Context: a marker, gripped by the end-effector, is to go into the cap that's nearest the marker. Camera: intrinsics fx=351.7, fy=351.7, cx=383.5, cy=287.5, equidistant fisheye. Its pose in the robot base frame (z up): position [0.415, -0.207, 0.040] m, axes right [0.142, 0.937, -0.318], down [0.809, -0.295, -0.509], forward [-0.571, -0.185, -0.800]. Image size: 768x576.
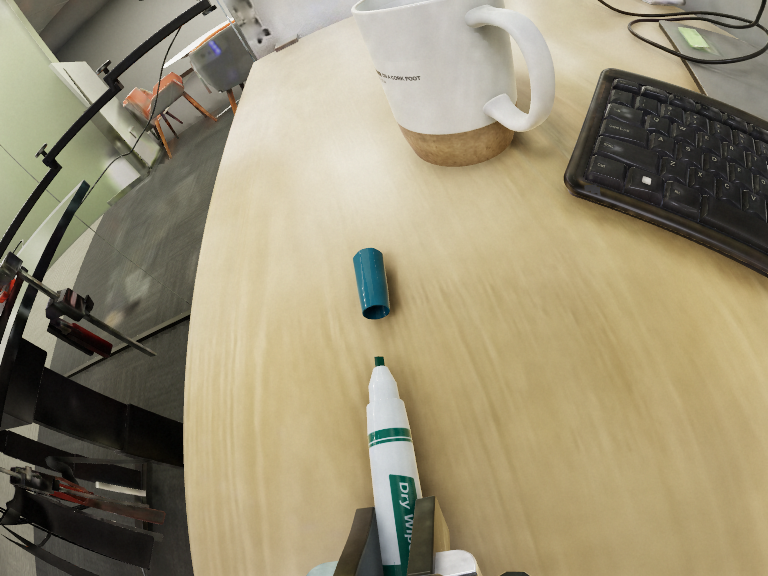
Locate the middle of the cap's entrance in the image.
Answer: (376, 312)
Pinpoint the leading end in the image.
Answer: (377, 355)
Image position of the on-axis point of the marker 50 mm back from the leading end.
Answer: (392, 464)
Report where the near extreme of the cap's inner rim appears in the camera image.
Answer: (375, 305)
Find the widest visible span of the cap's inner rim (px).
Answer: 26 px
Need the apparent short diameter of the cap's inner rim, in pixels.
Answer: 14 px
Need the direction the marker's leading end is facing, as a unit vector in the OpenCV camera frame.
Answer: [-0.12, -0.76, 0.63]
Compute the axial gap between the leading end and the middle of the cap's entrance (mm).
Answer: 24.8 mm
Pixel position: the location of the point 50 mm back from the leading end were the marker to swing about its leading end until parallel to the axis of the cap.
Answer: (394, 465)
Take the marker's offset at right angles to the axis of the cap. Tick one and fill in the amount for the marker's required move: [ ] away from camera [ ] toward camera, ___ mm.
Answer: Away from camera, 4.0 mm
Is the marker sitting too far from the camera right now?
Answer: No
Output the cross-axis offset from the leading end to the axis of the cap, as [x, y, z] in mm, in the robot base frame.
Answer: [0.0, 0.9, -4.4]
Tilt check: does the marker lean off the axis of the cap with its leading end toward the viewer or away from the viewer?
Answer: Away
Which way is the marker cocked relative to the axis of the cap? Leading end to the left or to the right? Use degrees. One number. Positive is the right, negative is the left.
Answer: 1
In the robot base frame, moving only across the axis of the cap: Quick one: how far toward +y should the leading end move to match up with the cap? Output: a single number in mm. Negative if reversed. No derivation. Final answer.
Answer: 0.9
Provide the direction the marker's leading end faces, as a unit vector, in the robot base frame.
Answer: [-1.00, -0.01, -0.08]
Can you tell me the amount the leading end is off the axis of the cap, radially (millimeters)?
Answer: 4.5 mm
